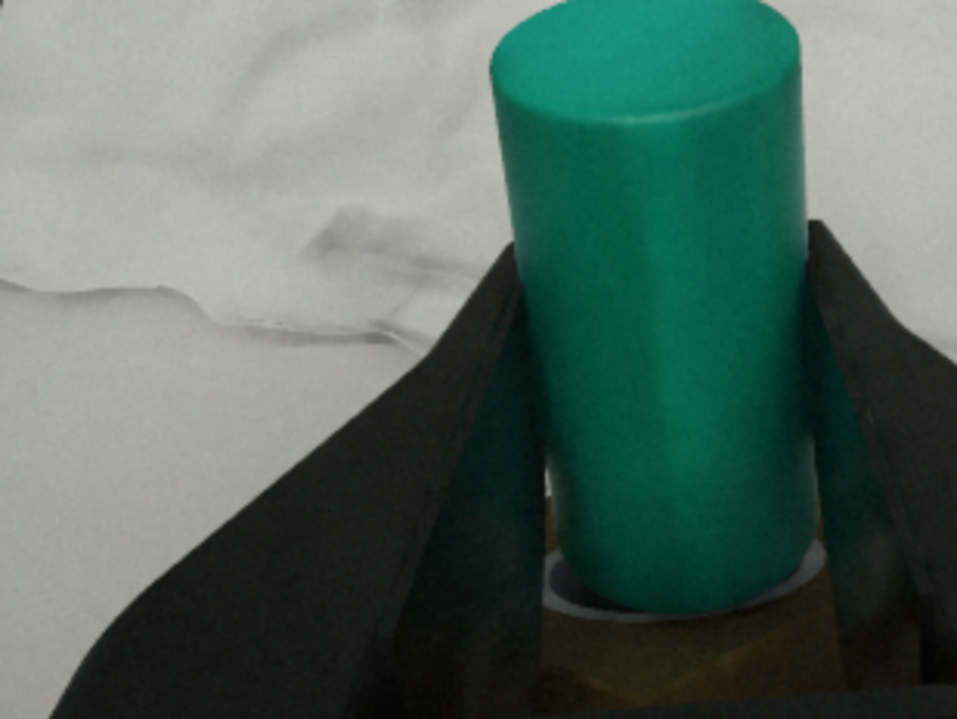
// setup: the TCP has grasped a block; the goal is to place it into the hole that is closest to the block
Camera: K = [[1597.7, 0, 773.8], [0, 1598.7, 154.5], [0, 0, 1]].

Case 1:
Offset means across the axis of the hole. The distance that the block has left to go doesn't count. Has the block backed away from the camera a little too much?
No
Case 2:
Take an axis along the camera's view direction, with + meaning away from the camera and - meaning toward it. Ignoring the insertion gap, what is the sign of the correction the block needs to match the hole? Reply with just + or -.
+
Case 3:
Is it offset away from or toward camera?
Toward
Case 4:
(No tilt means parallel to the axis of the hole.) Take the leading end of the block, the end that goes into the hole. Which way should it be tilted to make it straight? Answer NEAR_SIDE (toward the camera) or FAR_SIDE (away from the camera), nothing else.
NEAR_SIDE
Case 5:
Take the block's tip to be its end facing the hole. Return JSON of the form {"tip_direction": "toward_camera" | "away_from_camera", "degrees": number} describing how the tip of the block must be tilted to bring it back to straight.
{"tip_direction": "toward_camera", "degrees": 24}
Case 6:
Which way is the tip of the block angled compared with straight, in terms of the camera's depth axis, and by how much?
Away from the camera, 24°
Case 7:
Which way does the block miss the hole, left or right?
right
